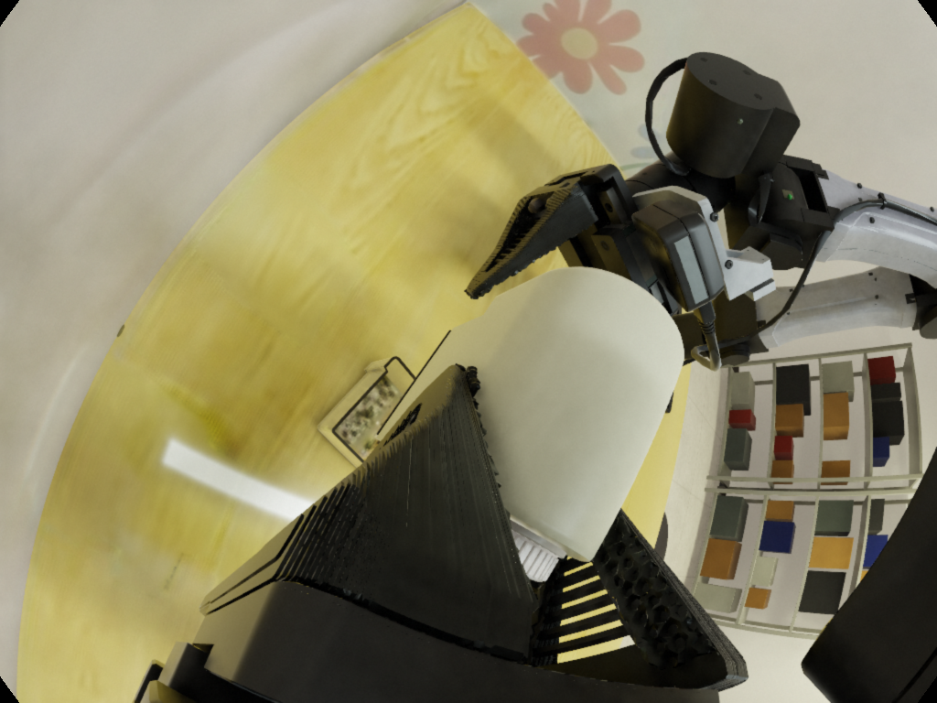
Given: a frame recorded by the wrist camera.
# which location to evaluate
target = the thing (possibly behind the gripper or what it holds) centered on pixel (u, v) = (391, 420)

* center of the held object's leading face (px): (464, 419)
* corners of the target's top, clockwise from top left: (396, 352), (446, 412), (387, 486), (326, 427)
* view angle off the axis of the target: 27.2°
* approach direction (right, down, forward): [-0.62, 0.10, 0.78]
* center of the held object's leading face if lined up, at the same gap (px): (481, 428)
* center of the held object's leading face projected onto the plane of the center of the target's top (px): (377, 413)
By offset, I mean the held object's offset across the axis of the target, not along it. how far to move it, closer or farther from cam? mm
farther, 8.8 mm
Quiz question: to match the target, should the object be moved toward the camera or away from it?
Away from it
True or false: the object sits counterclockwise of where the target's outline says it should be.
True.
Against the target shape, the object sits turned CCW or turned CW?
CCW
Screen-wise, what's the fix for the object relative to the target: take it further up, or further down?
Take it further down on the screen.
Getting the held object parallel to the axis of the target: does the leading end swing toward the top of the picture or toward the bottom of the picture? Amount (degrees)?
down, 1.2°
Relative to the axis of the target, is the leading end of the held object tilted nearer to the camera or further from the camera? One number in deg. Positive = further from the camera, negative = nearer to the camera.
+13.3
